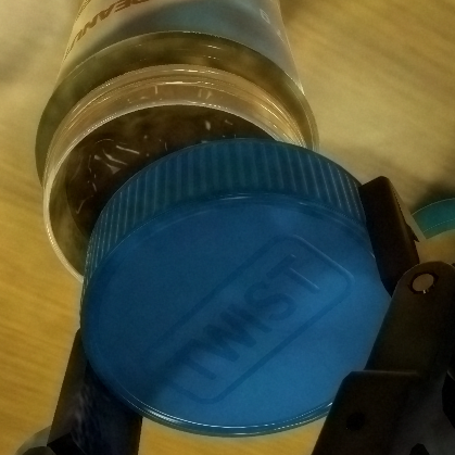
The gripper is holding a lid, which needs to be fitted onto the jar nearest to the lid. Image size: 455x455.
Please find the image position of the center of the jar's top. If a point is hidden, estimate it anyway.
(178, 216)
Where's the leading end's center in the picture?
(239, 266)
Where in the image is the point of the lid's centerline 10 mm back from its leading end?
(242, 296)
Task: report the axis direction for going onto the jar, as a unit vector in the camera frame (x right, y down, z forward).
[-0.06, -0.46, 0.89]
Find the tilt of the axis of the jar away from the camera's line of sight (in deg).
39°
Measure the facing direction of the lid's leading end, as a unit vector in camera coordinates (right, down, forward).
[-0.06, -0.44, 0.90]
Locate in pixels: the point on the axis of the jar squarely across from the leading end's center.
(178, 229)
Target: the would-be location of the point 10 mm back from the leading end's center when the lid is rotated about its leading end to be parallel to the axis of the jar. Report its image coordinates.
(242, 296)
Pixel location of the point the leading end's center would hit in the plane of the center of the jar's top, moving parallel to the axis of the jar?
(237, 252)
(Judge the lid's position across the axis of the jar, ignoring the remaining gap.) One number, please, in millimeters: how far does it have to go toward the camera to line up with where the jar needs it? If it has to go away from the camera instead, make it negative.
+12.2 mm
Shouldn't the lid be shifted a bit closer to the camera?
Yes
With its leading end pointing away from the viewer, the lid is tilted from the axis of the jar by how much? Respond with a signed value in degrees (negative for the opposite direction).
1
